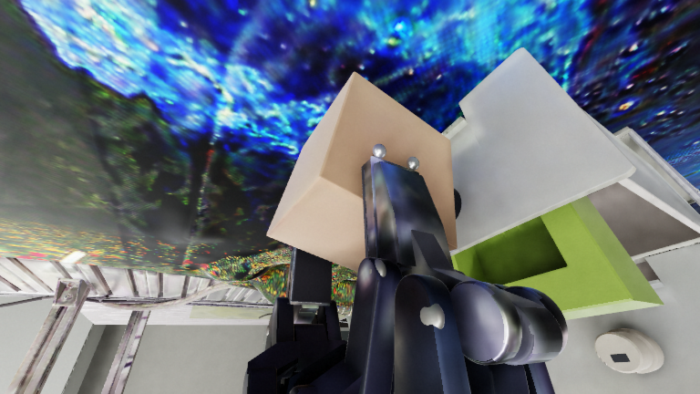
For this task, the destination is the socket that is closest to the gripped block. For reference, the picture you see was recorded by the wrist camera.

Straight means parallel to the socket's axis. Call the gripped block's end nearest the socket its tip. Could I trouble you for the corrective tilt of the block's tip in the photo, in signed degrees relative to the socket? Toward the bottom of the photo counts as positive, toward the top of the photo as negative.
-11°
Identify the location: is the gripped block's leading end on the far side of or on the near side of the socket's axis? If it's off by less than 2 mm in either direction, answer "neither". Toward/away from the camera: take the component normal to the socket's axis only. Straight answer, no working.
neither
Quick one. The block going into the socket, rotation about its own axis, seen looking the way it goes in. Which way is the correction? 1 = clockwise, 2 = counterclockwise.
2
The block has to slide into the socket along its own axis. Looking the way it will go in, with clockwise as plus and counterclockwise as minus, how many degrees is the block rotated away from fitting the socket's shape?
+6°
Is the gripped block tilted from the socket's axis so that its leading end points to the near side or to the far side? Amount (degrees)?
Near side, 7°
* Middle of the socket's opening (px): [490, 234]
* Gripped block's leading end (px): [408, 211]
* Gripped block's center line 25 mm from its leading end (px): [369, 190]
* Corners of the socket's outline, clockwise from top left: [441, 214], [514, 170], [568, 266], [466, 295]
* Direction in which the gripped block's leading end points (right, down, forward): [0.84, 0.43, 0.34]
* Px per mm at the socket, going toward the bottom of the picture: 1.5
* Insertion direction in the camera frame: [0.85, 0.24, 0.46]
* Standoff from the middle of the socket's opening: 71.1 mm
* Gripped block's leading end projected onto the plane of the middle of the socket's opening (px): [489, 234]
